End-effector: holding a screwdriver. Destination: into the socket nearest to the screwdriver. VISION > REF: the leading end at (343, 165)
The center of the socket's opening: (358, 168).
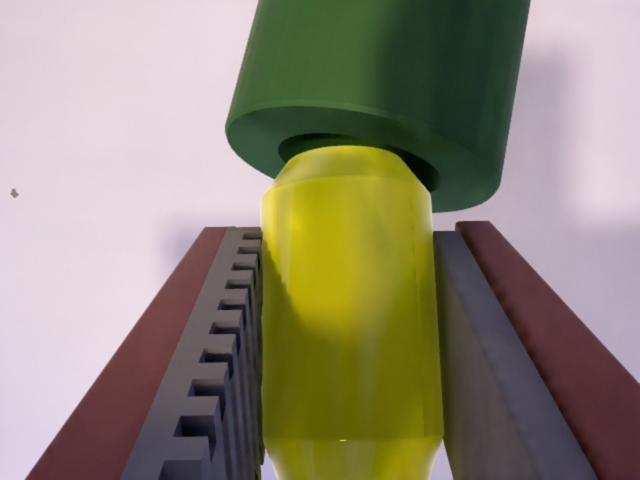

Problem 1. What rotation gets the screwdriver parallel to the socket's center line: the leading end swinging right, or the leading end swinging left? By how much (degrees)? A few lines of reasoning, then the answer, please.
Leading end at (343, 165)
30 mm back along its center line: (353, 442)
If it were straight, that would be at (283, 435)
The difference has a component of 69.9 px right
At about 9.75 px/mm, that's 69.9 / 9.75 = 7.2 mm
Its back end leans asin(7.2 / 30) = 14° that way, so its leading end points left
Final answer: Right, 14°
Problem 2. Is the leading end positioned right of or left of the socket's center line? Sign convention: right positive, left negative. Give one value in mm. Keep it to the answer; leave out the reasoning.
-1.9
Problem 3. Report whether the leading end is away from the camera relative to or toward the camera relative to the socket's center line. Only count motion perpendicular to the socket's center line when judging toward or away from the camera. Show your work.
Leading end at (343, 165), socket at (358, 168)
Gap along the axis ≈ 4.0 mm
Pushed straight in, it lands at (350, 132)
Its miss has a component of 33.6 px toward the camera
Scale that way ≈ 2.88 px/mm
Offset = 33.6 / 2.88 = 11.7 mm
Final answer: Toward
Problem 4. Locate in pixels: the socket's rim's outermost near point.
(366, 138)
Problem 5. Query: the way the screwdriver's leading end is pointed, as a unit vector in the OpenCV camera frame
[-0.03, -0.97, 0.23]
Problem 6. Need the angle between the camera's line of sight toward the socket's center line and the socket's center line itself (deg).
71°
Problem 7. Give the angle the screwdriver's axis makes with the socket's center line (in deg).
14°
